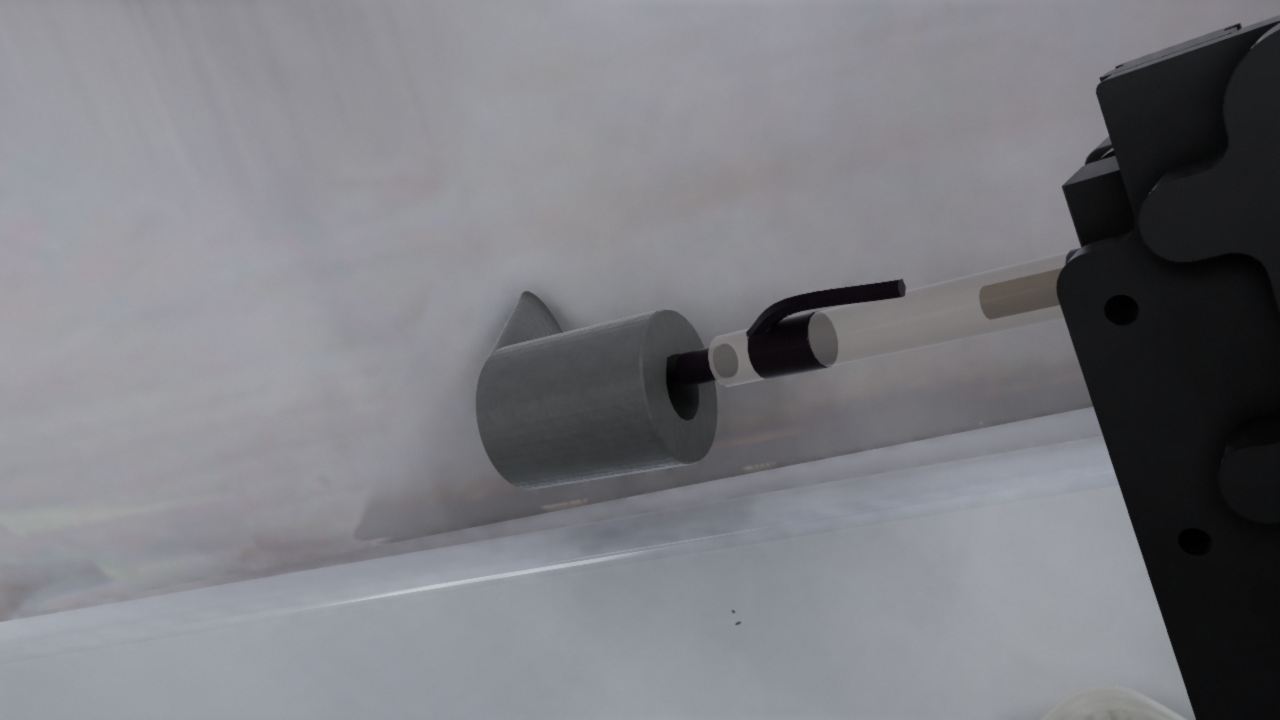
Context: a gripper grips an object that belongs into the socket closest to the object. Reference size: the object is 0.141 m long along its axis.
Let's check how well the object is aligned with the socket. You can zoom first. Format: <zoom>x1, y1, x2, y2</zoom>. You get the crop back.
<zoom>590, 220, 910, 540</zoom>
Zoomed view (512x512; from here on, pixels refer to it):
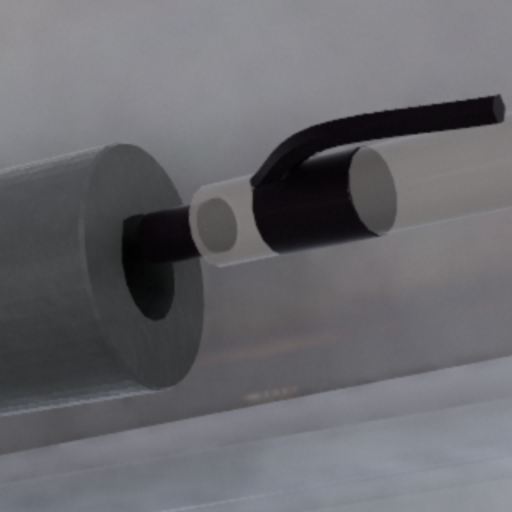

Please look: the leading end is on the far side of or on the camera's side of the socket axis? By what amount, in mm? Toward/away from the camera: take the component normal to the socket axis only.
Camera's side, 3 mm

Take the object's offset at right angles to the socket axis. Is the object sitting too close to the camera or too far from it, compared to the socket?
Too close

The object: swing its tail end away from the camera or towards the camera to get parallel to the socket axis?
Away

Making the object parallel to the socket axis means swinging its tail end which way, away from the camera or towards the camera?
Away

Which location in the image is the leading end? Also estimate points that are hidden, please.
(153, 239)

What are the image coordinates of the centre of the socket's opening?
(147, 264)

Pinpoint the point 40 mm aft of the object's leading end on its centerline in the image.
(419, 181)

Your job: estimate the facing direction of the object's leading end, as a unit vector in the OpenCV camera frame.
[-0.75, 0.18, 0.64]

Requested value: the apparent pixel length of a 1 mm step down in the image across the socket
7.4

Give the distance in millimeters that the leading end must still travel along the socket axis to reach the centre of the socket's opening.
3 mm

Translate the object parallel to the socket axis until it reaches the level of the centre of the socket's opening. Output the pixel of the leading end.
(132, 243)
